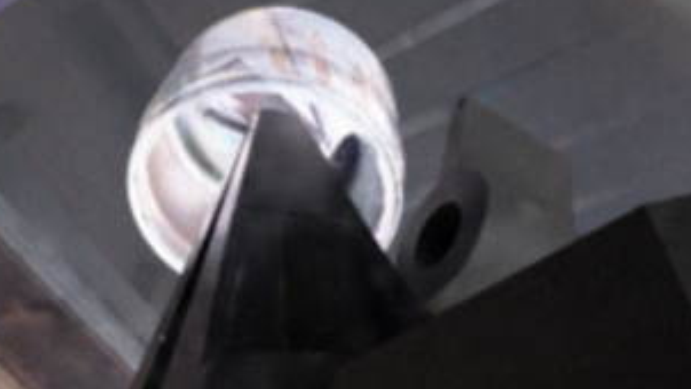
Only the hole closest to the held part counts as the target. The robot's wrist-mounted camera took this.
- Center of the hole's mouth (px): [437, 234]
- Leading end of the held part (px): [357, 175]
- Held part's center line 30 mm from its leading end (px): [244, 127]
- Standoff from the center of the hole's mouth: 30.2 mm
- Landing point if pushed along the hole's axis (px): [457, 231]

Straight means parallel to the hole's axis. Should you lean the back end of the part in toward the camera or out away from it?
away

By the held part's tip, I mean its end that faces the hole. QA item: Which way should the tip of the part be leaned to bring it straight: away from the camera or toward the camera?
The tip should be leaned 5° toward the camera.

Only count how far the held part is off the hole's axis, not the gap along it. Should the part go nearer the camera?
No

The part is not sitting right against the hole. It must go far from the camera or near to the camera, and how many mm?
Far from the camera, by 8.7 mm.

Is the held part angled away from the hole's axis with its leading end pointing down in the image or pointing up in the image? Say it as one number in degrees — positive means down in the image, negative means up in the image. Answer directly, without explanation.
-6

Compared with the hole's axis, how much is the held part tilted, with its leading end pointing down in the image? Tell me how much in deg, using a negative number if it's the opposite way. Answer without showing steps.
-6
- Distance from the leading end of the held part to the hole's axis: 9.4 mm
